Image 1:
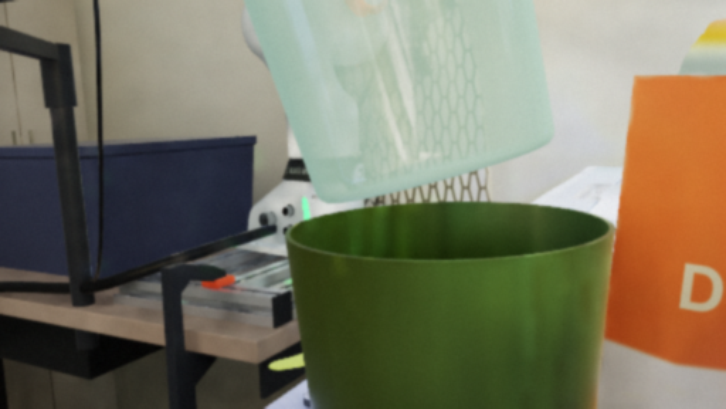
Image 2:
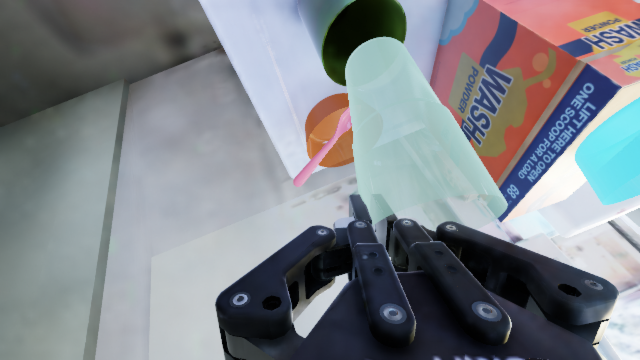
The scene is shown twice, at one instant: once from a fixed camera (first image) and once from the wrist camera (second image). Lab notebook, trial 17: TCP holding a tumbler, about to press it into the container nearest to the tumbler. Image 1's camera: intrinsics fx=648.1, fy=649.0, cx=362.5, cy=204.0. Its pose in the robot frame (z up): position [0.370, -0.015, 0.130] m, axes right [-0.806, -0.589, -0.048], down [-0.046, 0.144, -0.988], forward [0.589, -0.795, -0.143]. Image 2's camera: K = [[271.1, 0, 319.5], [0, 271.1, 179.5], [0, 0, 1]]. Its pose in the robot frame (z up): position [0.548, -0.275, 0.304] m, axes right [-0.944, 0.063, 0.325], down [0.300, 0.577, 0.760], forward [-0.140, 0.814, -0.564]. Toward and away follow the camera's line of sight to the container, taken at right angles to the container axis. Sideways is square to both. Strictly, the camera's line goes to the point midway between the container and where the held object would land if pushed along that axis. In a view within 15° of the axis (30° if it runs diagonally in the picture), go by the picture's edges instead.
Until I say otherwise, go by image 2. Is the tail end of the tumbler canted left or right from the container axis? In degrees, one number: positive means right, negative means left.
-12.7

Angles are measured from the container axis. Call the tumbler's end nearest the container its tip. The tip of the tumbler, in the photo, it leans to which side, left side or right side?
right

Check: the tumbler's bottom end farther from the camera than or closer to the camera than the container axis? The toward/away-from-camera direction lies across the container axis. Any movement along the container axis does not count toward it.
farther
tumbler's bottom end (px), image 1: (435, 173)
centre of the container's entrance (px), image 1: (444, 225)
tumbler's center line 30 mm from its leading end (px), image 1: (399, 40)
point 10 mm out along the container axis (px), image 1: (443, 184)
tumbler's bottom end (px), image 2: (375, 65)
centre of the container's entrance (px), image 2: (364, 45)
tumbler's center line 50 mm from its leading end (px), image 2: (390, 107)
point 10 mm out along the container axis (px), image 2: (369, 51)
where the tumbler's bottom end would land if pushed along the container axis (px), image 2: (368, 57)
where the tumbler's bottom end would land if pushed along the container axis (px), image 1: (437, 235)

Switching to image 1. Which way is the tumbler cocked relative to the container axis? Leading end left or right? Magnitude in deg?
right, 13.2°

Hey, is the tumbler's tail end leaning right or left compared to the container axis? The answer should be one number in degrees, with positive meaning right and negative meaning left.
-13.2

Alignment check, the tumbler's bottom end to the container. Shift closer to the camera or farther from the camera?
farther

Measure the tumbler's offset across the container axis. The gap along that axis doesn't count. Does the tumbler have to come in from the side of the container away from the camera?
No
